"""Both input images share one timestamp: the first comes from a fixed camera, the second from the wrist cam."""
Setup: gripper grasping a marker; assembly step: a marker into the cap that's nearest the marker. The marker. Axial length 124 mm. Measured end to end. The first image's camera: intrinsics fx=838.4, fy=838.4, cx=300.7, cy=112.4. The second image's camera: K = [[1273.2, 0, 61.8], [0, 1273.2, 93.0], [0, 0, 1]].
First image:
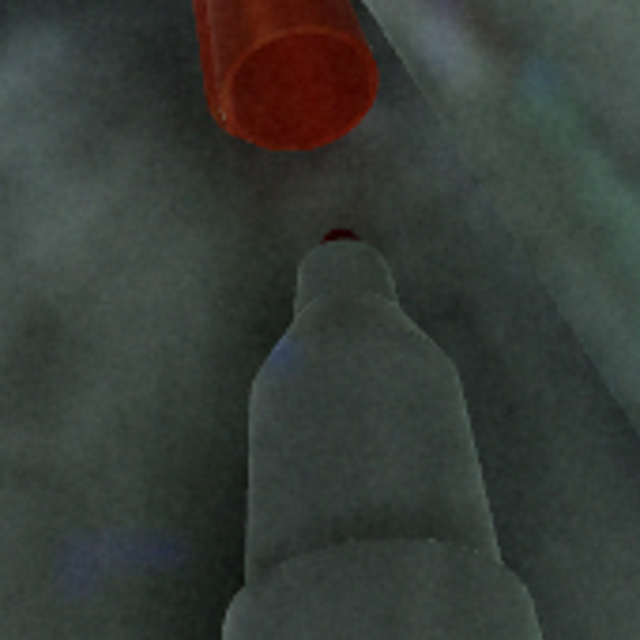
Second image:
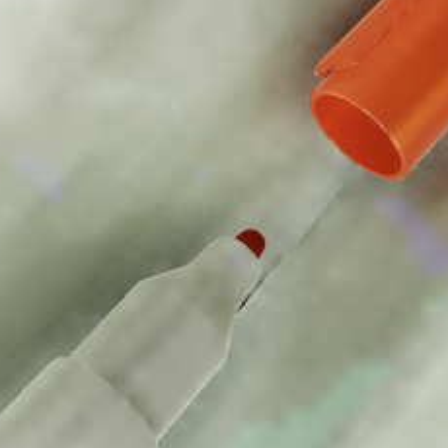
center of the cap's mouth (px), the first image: (300, 92)
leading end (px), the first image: (339, 237)
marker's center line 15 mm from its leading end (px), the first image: (354, 386)
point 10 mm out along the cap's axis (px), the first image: (318, 161)
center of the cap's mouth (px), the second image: (357, 135)
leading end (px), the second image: (258, 234)
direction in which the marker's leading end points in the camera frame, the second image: [0.66, -0.61, 0.44]
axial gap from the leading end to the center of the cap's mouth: 19 mm
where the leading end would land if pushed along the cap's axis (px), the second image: (354, 134)
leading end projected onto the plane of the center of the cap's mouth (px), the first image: (301, 95)
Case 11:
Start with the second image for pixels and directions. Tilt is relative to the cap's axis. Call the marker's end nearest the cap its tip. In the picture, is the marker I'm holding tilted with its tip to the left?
Yes
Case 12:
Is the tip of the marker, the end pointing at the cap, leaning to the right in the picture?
No
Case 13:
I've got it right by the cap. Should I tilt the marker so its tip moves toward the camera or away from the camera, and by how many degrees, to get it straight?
Tip toward the camera, 11°
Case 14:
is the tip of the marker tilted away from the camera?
yes
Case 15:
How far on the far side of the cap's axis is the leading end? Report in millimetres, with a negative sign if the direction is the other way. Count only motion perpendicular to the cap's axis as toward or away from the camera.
0
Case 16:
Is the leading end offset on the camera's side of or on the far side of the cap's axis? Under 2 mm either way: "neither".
neither
